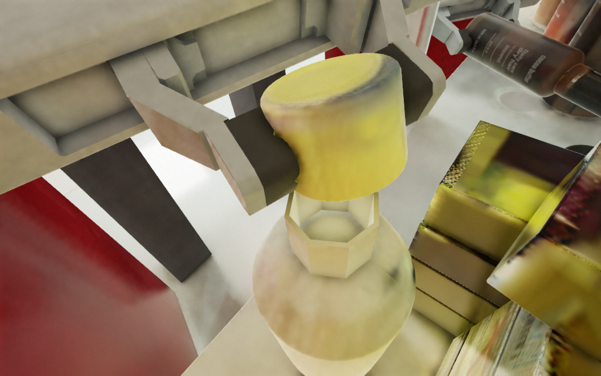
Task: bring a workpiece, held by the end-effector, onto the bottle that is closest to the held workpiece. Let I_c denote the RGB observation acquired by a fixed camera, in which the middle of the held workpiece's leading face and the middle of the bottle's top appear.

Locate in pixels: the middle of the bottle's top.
(332,204)
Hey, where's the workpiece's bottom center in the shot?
(344,164)
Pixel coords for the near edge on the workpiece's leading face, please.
(341,204)
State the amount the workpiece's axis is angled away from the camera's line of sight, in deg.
56 degrees
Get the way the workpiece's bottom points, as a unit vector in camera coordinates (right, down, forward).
[0.26, 0.77, 0.58]
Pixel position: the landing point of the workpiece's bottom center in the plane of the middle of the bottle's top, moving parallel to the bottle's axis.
(343,182)
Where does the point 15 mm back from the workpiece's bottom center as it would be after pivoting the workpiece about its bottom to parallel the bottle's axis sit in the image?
(347,122)
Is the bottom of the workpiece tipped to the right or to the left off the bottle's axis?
right
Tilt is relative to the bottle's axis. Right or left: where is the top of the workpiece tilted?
left
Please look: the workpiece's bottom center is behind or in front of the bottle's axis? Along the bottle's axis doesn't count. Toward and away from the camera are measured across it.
behind
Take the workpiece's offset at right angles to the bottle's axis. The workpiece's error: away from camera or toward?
Away from the camera.
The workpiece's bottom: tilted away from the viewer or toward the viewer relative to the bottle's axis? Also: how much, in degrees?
toward, 13 degrees
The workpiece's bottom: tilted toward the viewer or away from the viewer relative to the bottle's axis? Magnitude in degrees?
toward, 13 degrees
